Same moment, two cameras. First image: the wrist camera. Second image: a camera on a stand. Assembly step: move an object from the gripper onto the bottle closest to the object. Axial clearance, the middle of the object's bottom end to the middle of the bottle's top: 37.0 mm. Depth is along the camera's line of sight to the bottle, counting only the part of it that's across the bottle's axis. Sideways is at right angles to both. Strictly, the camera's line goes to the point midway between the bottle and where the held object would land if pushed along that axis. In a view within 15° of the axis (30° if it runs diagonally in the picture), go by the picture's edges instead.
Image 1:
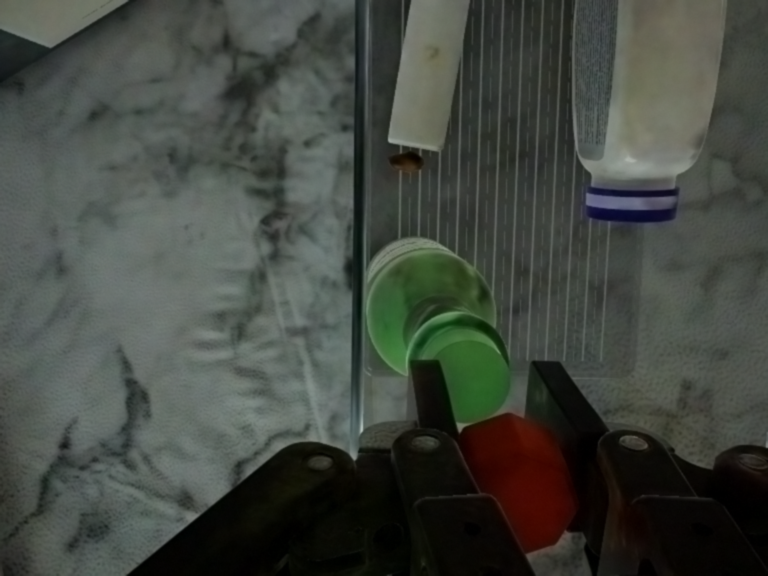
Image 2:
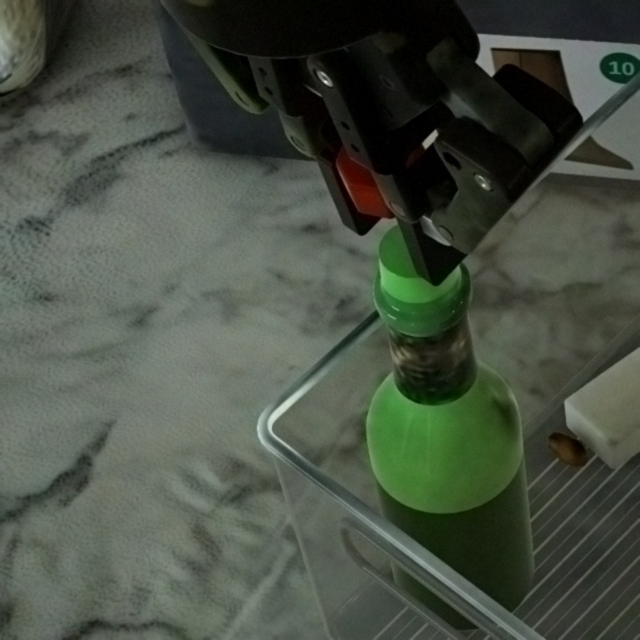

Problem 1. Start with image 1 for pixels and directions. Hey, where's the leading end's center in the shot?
[503, 466]
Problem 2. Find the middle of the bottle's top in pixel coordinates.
[467, 382]
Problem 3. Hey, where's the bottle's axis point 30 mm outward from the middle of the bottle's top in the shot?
[490, 422]
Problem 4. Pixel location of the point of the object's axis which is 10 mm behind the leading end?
[513, 496]
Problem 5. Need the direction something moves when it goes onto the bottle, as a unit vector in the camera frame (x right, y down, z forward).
[-0.04, -0.15, 0.99]
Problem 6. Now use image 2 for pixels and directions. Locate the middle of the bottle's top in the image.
[416, 248]
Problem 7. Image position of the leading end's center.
[390, 179]
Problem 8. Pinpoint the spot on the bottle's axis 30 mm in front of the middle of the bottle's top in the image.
[405, 178]
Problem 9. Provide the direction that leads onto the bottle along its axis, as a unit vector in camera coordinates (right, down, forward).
[0.13, 0.61, 0.79]
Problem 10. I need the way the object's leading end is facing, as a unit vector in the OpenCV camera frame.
[0.26, 0.48, 0.84]
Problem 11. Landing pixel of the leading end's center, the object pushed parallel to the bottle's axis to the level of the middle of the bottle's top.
[404, 266]
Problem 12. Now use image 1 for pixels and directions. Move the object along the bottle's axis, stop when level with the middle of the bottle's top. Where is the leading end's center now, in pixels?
[473, 409]
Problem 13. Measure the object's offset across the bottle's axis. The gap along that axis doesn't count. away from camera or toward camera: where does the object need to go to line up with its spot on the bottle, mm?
toward camera, 7 mm
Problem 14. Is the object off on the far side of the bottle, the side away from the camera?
Yes
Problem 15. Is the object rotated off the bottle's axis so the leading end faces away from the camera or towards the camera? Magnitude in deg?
9° towards
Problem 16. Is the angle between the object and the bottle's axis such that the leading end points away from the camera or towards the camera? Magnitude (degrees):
9° towards
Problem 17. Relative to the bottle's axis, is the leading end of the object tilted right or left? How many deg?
5° right
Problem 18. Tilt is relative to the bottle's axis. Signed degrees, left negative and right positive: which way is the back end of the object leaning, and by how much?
-5°
